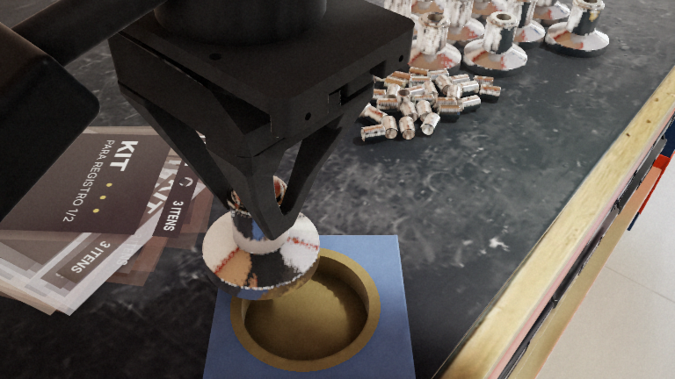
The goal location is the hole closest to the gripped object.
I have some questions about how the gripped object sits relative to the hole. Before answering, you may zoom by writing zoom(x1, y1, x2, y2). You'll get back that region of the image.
zoom(50, 59, 370, 379)
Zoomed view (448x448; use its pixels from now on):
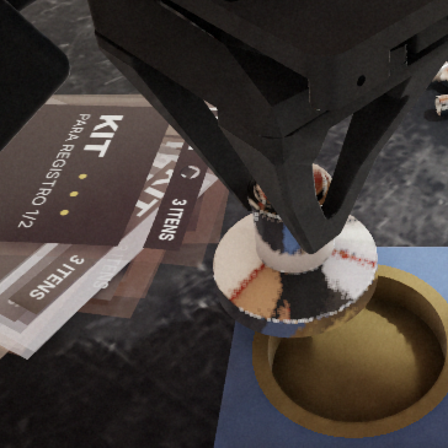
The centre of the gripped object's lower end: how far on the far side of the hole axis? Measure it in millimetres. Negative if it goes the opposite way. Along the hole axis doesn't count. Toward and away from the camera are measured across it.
19
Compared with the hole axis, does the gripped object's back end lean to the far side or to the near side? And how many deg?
far side, 0.9°
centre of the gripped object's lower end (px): x=297, y=272
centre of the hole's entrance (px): x=357, y=341
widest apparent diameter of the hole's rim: 179 px
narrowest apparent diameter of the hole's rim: 147 px
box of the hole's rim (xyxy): [268, 273, 446, 422]
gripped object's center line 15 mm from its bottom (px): x=295, y=243
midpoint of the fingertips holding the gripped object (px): x=292, y=220
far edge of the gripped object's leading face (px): x=294, y=216
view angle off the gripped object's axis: 41.9°
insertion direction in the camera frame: [-0.01, 0.73, 0.68]
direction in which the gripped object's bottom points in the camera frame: [-0.04, 0.75, 0.66]
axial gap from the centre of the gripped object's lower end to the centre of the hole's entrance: 18 mm
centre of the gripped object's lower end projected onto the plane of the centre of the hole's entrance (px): x=301, y=304
